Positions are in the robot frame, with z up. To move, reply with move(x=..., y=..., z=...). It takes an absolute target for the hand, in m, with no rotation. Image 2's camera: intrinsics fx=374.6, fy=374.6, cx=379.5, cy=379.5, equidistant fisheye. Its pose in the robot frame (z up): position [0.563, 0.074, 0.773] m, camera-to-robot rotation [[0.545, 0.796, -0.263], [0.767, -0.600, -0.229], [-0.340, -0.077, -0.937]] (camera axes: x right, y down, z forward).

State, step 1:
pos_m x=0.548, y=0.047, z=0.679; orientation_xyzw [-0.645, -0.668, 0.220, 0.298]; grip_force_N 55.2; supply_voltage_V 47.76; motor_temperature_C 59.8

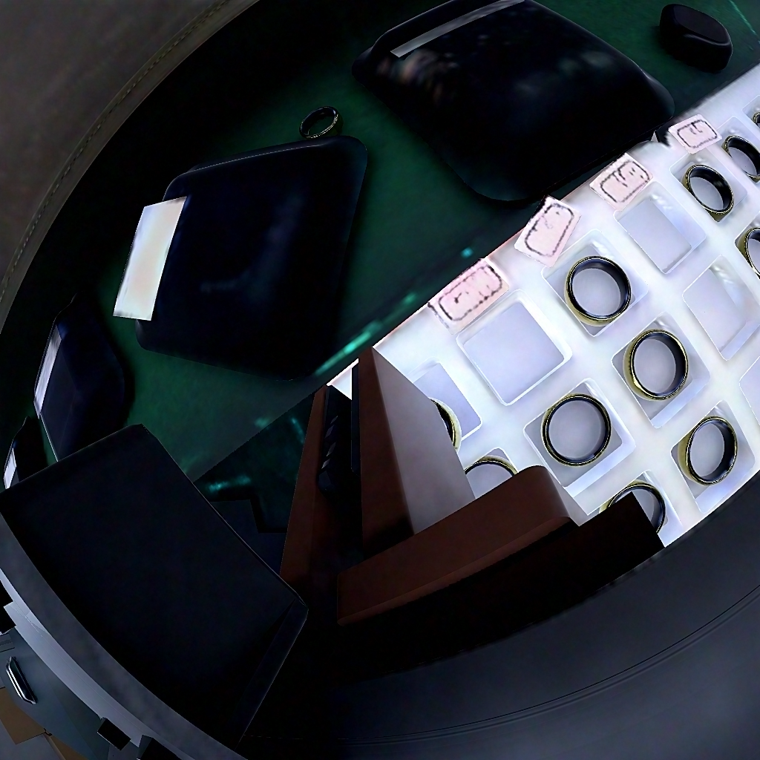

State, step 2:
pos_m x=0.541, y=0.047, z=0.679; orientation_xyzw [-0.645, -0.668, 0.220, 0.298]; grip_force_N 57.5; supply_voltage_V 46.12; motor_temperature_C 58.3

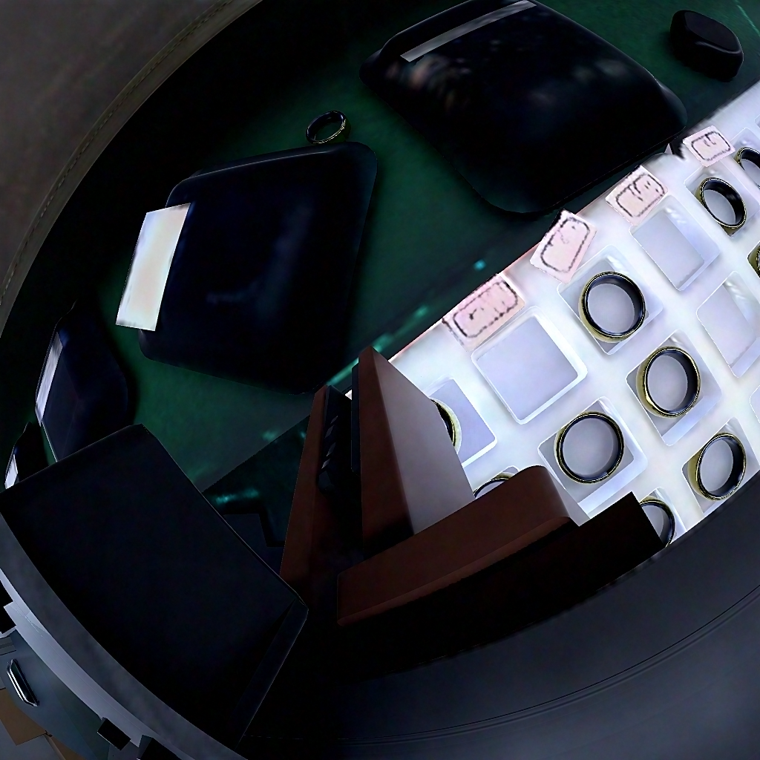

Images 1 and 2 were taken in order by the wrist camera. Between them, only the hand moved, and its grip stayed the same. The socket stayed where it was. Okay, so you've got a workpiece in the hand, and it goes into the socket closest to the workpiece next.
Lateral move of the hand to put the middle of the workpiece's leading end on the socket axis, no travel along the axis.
move(x=0.542, y=0.050, z=0.679)
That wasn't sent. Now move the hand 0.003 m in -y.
move(x=0.541, y=0.044, z=0.679)
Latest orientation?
[-0.645, -0.668, 0.220, 0.298]
